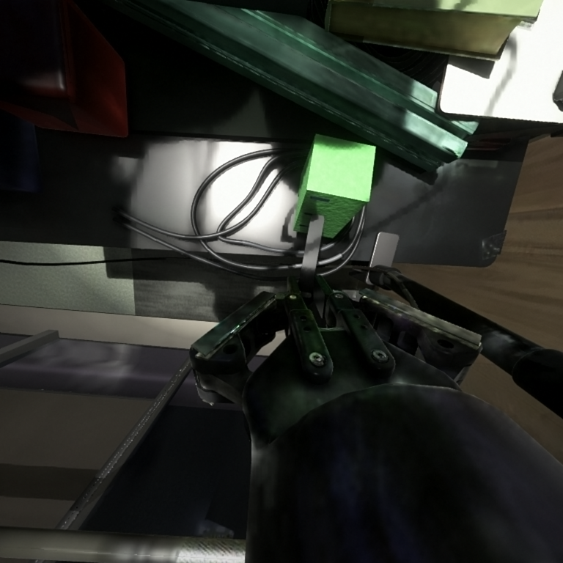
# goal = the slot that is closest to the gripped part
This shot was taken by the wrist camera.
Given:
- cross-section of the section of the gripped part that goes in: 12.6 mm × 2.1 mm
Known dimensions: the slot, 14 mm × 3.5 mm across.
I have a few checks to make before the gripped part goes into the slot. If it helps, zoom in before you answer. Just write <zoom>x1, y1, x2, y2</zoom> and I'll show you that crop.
<zoom>270, 200, 370, 300</zoom>
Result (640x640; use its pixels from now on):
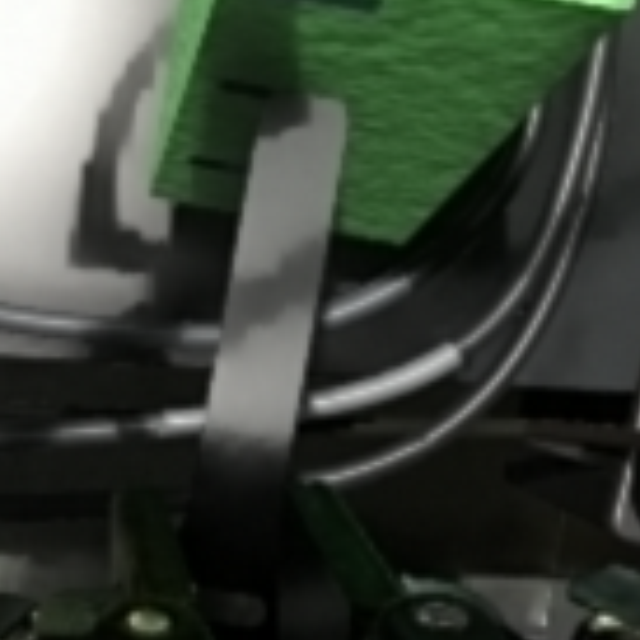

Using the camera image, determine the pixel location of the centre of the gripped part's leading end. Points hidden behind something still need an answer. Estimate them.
(309, 94)

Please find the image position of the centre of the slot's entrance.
(270, 94)

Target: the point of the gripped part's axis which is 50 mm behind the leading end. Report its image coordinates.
(243, 449)

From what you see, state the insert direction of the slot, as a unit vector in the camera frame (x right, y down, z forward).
[0.17, -0.98, 0.13]

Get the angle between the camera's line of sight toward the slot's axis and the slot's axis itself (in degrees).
63 degrees

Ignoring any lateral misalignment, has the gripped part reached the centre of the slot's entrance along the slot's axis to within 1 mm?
yes

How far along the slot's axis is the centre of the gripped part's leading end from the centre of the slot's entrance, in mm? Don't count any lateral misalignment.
0 mm

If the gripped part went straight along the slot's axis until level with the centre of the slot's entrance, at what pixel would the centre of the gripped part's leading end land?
(309, 91)

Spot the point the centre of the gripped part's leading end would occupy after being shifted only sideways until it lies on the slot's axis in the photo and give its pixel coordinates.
(269, 96)

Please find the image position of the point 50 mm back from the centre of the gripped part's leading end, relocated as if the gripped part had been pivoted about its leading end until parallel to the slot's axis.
(255, 444)

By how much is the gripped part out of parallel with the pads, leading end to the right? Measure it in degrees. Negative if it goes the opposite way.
11

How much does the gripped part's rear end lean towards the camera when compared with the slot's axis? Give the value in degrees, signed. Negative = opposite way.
-9

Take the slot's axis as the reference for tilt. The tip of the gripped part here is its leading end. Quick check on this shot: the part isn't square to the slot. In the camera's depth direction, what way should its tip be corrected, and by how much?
Away from the camera, 9°

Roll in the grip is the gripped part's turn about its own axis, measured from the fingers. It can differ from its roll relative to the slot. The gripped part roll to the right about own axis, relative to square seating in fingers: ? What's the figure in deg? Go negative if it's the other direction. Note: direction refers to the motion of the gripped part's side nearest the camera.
-7

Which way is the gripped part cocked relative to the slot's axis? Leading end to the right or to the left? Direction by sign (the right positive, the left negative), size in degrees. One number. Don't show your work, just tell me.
2

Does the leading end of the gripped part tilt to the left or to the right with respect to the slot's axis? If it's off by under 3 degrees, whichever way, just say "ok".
ok

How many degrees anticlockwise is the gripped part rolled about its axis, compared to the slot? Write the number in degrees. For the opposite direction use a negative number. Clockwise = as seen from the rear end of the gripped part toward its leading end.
6

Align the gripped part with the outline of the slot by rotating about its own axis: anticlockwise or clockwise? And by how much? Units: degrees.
clockwise, 6 degrees
